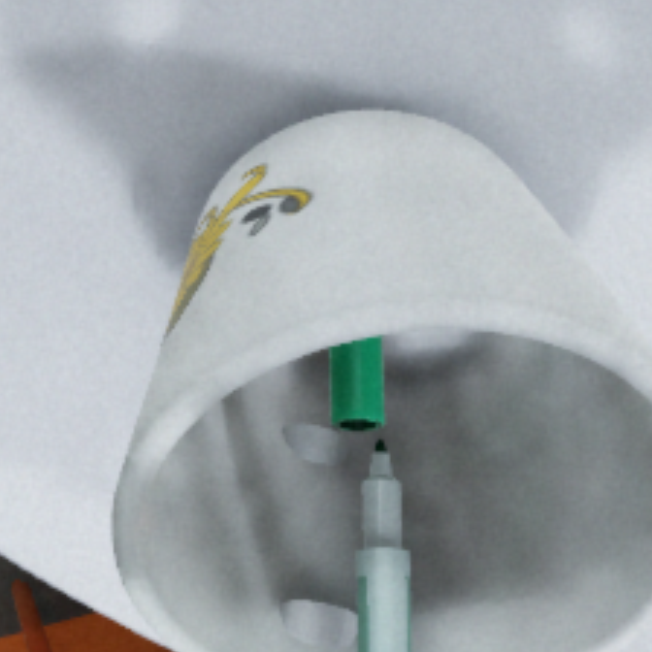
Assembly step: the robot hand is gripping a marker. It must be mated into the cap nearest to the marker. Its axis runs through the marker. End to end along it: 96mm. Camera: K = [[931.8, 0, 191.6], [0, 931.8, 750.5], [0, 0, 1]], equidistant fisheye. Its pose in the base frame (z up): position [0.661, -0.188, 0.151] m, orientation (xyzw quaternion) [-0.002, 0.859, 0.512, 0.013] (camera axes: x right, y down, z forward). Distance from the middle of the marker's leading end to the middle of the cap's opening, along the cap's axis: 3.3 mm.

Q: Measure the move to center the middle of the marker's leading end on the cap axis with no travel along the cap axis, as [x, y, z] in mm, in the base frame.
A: [3.7, 2.0, -1.2]
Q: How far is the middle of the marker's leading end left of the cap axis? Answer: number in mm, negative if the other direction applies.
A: -4.1
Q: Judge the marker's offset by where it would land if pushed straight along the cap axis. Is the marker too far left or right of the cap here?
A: right
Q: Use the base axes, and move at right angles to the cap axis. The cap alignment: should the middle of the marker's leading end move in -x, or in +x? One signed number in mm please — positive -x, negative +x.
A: -3.7
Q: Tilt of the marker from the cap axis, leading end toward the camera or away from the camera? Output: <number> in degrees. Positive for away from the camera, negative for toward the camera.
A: 0
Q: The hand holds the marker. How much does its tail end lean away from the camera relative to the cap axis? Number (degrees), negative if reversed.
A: 0
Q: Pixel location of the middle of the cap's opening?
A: x=358, y=424
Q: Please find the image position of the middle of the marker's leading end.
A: x=380, y=439
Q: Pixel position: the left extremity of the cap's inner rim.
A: x=338, y=425
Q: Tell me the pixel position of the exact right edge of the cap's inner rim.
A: x=377, y=424
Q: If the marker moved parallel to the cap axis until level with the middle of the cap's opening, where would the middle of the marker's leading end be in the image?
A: x=379, y=422
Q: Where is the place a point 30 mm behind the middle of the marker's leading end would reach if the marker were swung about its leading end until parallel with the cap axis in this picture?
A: x=383, y=598
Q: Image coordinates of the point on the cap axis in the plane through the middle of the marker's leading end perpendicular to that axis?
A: x=358, y=441
